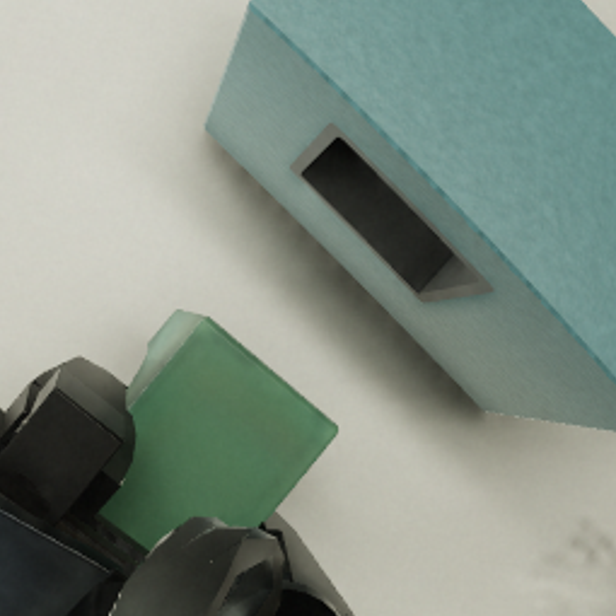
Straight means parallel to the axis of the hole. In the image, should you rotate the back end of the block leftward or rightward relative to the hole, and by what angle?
Leftward, 5°
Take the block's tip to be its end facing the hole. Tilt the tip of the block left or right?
Right
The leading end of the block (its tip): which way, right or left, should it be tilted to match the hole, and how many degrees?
Right, 5°
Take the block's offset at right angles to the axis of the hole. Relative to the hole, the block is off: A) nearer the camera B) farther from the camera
B
